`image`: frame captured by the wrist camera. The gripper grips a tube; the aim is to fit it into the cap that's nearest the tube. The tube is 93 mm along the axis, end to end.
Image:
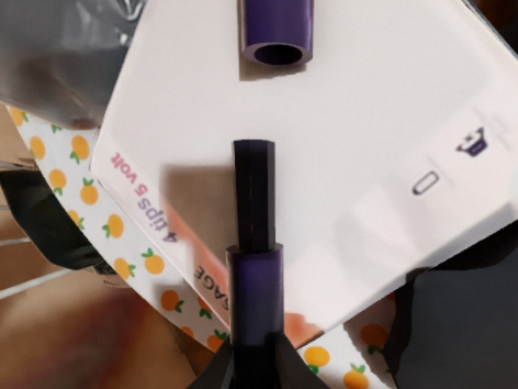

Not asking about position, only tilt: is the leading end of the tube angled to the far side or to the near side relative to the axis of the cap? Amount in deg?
far side, 2°

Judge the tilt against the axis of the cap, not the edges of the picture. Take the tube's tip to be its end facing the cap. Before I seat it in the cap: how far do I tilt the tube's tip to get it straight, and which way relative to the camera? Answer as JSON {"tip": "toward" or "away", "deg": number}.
{"tip": "toward", "deg": 2}

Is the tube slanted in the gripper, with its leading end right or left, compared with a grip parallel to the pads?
left

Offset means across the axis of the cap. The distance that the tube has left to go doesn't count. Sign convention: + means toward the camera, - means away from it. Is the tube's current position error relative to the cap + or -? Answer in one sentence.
The error is +.

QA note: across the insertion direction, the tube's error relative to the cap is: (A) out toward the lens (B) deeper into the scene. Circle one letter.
A
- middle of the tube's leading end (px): [252, 142]
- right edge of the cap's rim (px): [302, 55]
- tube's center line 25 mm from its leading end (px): [254, 222]
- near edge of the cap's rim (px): [279, 43]
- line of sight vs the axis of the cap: 70°
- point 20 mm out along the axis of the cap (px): [278, 130]
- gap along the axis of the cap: 24.0 mm
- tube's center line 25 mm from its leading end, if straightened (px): [255, 222]
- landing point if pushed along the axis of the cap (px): [250, 47]
